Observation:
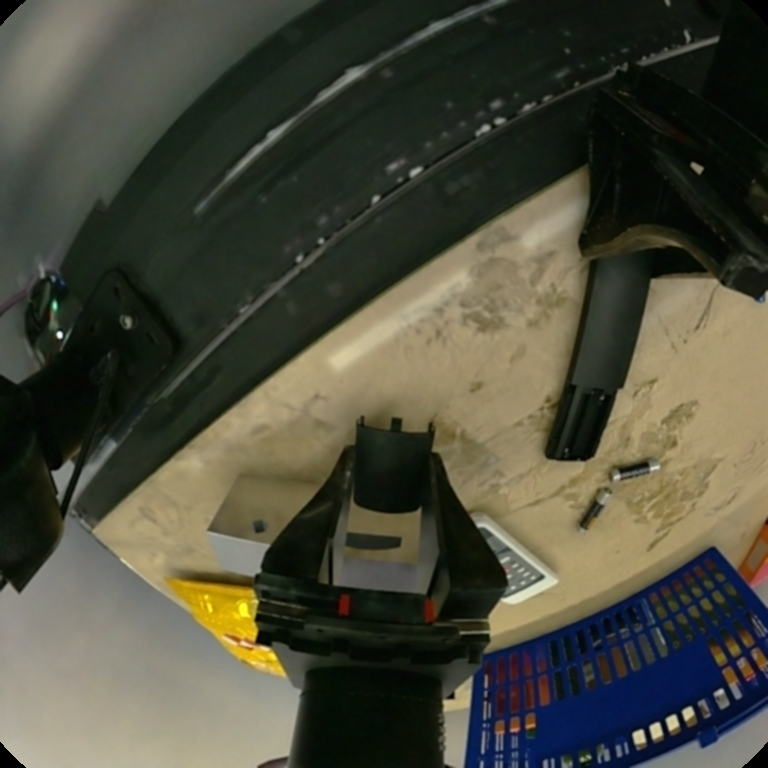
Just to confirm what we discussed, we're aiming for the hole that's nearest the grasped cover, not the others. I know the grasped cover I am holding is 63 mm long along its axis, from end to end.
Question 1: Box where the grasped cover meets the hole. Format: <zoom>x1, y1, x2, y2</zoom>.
<zoom>260, 370, 460, 570</zoom>
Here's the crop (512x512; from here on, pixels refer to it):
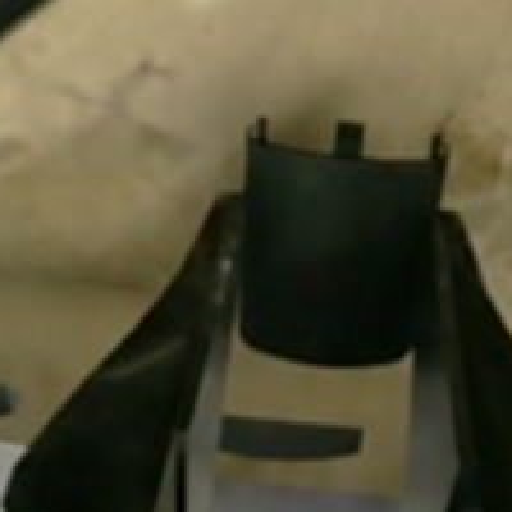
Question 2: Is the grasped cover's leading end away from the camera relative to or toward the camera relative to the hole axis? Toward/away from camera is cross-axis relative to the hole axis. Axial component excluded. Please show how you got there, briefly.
Leading end at [322, 357], hole at [269, 439]
Gap along the axis ≈ 20.4 mm
Pushed straight in, it lands at [317, 416]
Its miss has a component of 25.9 px away from the camera
Scale that way ≈ 3.23 px/mm
Offset = 25.9 / 3.23 = 8.0 mm
So: away
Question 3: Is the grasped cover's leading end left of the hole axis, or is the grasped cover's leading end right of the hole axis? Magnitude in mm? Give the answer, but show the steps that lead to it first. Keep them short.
Leading end at [322, 357], hole at [269, 439]
Gap along the axis ≈ 20.4 mm
Pushed straight in, it lands at [317, 416]
Its miss has a component of 45.5 px right
Scale that way ≈ 4.34 px/mm
Offset = 45.5 / 4.34 = 10.5 mm
So: right, 10.5 mm
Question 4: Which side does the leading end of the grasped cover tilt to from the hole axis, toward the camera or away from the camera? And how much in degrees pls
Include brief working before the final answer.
Leading end at [322, 357]
50 mm back along its center line: [344, 174]
If it were straight, that would be at [339, 172]
The difference has a component of 2.5 px toward the camera
At about 2.97 px/mm, that's 2.5 / 2.97 = 0.8 mm
Its back end leans asin(0.8 / 50) = 1° that way, so its leading end points away from the camera
So: away, 1°
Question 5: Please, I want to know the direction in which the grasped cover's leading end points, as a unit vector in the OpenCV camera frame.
[-0.08, 0.89, 0.45]
